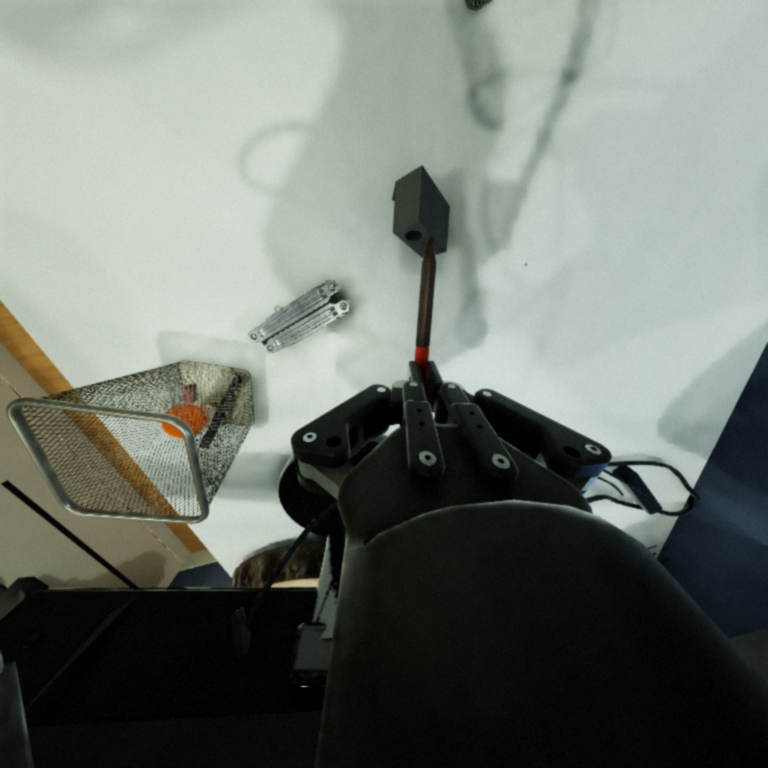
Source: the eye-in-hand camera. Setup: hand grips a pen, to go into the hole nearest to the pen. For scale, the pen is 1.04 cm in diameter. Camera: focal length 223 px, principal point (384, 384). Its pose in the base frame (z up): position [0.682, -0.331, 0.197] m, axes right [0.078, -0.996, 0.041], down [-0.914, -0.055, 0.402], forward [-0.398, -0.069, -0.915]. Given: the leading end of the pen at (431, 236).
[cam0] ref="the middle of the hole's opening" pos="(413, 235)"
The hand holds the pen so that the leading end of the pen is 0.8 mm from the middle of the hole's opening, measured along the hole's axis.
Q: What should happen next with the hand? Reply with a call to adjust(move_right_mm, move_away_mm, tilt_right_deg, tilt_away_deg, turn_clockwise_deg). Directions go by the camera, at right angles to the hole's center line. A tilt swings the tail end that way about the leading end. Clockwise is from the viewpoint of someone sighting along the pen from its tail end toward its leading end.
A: adjust(-12.0, 0.0, 0, -7, 0)

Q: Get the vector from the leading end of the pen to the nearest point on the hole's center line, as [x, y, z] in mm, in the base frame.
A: [-0.8, 11.8, -2.2]

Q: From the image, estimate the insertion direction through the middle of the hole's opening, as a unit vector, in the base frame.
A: [0.94, 0.00, -0.34]

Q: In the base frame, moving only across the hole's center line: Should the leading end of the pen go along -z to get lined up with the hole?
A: yes

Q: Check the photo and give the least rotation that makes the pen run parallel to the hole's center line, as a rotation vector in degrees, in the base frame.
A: [0, 7, -1]

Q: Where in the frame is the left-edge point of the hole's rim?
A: (405, 236)

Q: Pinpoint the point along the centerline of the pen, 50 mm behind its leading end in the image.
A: (425, 312)

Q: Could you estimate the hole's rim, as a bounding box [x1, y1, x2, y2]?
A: [405, 230, 422, 240]

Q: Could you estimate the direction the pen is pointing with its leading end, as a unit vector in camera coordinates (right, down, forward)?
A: [0.05, -0.98, -0.18]

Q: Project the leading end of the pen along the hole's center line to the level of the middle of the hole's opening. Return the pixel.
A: (431, 235)

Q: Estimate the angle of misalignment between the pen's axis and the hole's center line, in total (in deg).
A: 7 deg
